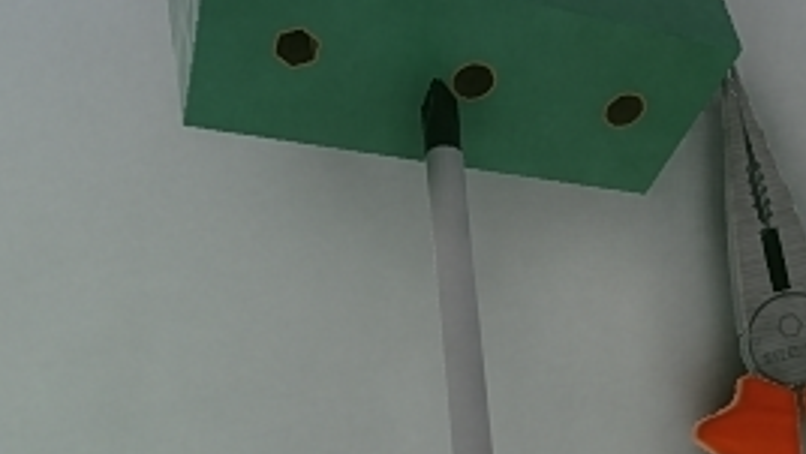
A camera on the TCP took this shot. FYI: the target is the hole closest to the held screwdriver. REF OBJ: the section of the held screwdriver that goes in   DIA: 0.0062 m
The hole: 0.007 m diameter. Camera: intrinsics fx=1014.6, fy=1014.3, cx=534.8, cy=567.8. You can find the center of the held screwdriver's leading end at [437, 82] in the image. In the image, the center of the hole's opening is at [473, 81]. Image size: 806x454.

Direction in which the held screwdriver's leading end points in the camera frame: [-0.10, -0.97, 0.23]
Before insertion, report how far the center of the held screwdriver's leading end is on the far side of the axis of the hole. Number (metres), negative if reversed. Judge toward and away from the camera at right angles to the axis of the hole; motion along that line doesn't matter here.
-0.003
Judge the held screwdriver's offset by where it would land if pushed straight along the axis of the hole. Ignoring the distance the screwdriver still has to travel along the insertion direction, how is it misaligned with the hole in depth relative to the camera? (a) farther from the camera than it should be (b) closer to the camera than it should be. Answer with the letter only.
b
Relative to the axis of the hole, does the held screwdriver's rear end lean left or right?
Left
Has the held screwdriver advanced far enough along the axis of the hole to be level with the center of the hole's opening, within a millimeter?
Yes
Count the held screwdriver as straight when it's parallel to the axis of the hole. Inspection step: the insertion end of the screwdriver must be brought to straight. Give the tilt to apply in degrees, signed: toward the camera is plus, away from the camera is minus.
-7°
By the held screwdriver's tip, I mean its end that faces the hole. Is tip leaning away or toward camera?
toward
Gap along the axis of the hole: 0.001 m
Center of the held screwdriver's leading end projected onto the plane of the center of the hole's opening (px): [436, 79]
